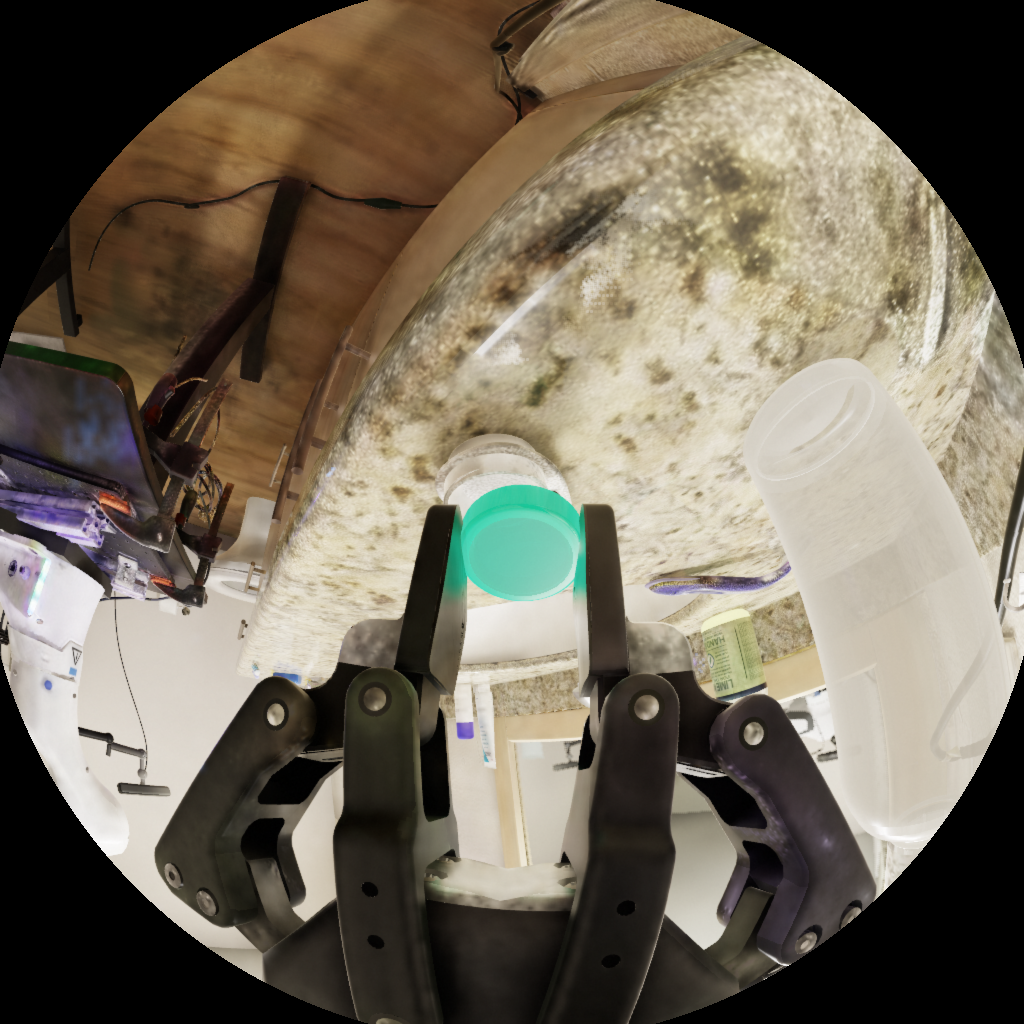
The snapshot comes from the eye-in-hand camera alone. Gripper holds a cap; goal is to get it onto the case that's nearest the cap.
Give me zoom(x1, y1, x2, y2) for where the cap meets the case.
zoom(420, 410, 650, 640)
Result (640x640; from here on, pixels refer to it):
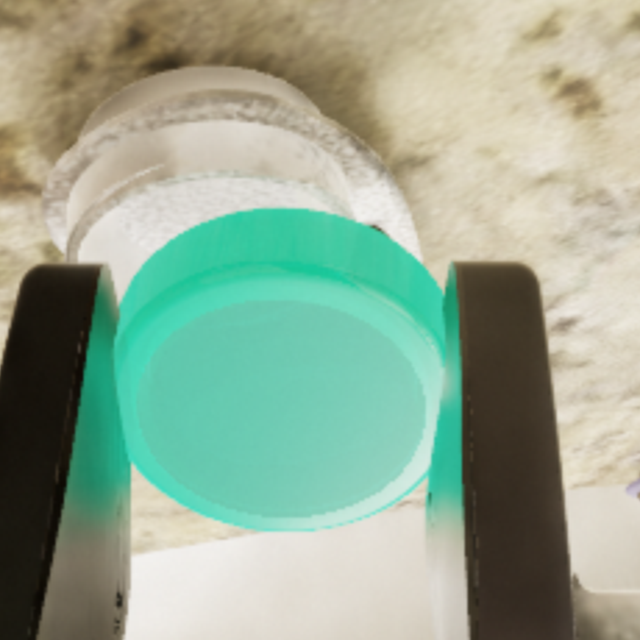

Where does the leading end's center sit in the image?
(284, 355)

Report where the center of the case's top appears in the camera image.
(213, 260)

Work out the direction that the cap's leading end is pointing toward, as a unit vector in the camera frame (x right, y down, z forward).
[0.06, -0.56, 0.83]

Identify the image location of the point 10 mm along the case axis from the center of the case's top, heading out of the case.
(222, 354)

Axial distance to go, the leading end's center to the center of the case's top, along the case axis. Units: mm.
10.2 mm

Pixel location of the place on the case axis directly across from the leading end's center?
(222, 357)

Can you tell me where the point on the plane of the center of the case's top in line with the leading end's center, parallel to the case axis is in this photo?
(272, 260)

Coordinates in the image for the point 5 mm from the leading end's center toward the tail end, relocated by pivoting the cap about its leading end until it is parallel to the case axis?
(291, 405)

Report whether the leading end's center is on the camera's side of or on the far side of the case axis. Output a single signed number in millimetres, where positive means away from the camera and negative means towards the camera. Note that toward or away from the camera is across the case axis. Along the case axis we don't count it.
1.1

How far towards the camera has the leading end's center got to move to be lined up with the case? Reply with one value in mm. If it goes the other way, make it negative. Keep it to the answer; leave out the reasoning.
1.1

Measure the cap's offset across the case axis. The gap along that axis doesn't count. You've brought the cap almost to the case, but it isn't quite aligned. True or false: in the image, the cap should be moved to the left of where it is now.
True

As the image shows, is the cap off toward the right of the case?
Yes

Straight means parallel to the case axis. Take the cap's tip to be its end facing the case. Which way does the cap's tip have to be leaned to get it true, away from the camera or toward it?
Toward

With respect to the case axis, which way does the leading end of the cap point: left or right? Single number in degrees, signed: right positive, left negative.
8

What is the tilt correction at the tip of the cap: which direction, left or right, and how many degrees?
Left, 8°
